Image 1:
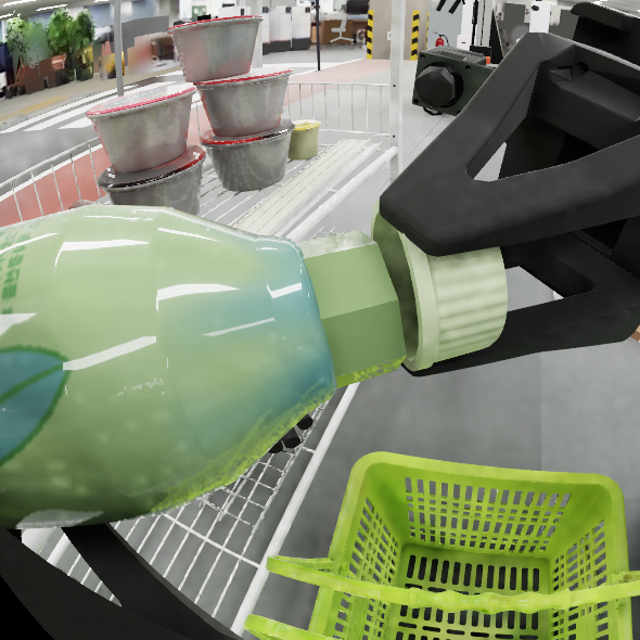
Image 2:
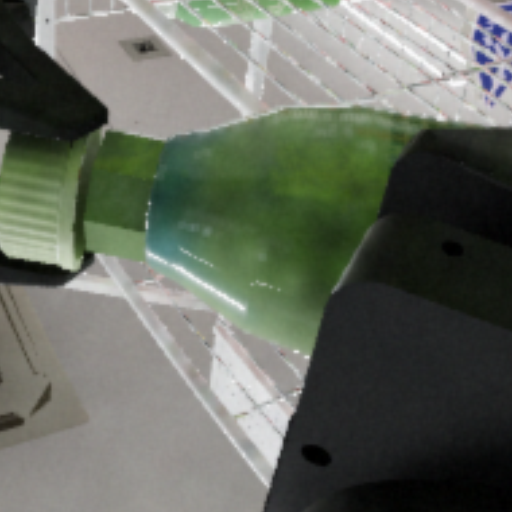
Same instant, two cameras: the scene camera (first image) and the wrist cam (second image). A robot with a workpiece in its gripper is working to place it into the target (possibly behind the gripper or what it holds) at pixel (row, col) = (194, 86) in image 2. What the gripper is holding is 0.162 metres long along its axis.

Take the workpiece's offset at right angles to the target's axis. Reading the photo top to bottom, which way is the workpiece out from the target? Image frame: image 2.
Toward the top

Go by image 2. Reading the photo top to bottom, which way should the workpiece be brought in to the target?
Toward the bottom

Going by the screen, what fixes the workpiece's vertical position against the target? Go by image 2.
Bring it lower

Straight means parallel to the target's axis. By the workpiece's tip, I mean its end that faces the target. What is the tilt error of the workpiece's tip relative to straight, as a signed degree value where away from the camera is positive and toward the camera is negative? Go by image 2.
+4°

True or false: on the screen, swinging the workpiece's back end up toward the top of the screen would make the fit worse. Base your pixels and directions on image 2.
False

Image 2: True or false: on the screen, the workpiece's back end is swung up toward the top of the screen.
False

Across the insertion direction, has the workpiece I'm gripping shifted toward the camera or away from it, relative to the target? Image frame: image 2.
It has shifted toward the camera.

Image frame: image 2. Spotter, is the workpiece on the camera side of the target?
Yes
